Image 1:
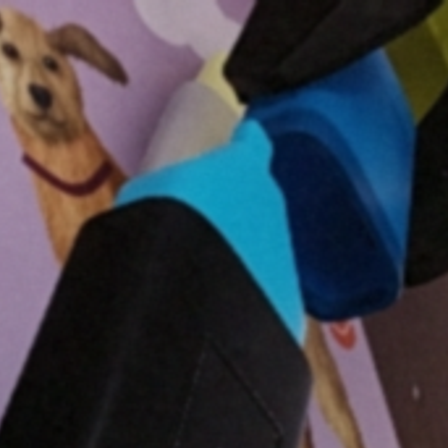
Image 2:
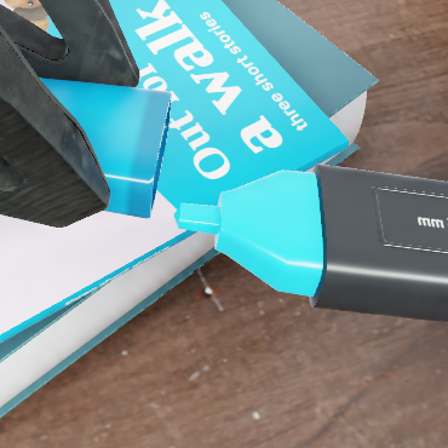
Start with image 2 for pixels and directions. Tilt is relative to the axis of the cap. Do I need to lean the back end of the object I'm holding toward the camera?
Yes.
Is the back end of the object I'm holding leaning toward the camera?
No.
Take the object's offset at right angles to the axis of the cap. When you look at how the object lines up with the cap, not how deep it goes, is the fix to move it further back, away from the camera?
Yes
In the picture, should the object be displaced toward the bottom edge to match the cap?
No
